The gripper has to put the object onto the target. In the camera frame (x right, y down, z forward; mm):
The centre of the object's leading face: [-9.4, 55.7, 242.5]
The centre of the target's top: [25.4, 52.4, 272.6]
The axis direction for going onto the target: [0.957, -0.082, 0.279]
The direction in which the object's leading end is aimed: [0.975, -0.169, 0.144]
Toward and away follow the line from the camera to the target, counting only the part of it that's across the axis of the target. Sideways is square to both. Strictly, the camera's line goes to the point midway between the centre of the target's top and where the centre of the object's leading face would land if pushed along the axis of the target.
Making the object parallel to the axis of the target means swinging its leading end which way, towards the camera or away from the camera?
away
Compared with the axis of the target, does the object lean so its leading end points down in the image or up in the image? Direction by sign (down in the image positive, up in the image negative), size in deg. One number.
-3
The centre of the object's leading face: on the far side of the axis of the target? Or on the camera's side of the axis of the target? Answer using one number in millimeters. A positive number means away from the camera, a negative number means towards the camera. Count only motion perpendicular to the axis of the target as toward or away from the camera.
-18.5
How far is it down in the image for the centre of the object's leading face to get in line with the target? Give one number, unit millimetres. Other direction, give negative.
-4.5
